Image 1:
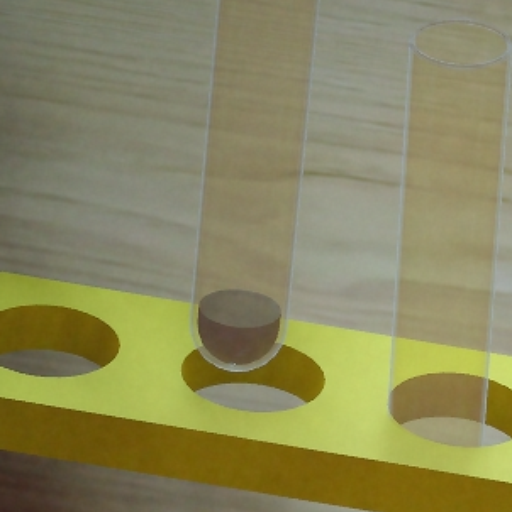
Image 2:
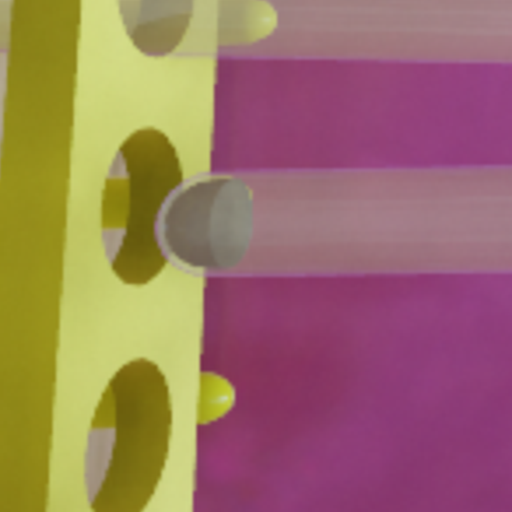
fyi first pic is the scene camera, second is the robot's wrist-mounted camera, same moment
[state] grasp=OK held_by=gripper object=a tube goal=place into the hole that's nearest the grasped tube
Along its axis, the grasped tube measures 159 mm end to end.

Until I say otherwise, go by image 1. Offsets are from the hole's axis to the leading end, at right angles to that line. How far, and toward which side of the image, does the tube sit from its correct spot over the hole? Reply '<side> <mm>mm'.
left 3.0mm
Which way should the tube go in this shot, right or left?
It should go right.
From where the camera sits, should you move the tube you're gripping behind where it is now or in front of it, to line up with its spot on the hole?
Behind
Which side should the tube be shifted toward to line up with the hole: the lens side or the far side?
the far side
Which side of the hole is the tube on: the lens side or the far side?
the lens side
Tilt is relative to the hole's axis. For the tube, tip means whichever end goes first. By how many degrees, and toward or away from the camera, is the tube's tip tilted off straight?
2 degrees, toward the camera.
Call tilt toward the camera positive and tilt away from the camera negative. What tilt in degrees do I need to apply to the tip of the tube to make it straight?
-2°
